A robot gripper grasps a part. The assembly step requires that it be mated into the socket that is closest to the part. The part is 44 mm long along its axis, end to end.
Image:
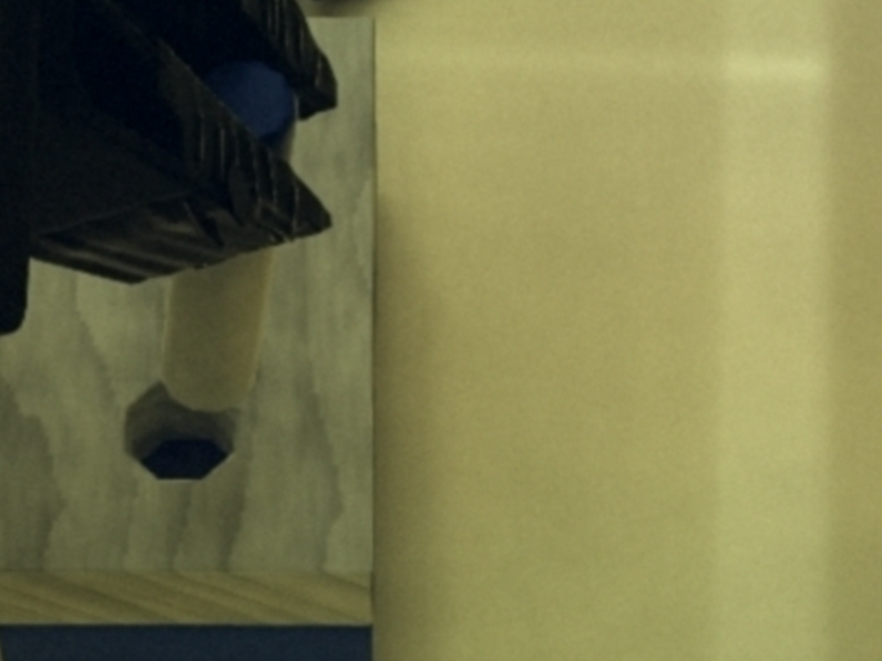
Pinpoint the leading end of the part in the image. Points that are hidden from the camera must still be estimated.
[207, 371]
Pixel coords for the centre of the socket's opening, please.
[181, 429]
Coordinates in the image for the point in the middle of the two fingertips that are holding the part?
[245, 192]
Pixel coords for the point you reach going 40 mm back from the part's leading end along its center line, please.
[242, 125]
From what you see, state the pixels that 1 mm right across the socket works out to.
10.6
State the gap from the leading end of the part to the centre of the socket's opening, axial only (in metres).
0.0106 m
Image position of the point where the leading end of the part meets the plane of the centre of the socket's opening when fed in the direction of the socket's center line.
[212, 427]
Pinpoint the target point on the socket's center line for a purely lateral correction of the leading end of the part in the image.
[175, 373]
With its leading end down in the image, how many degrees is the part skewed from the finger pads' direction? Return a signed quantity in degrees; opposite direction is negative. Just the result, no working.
0
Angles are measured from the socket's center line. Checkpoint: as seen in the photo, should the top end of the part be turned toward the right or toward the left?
left
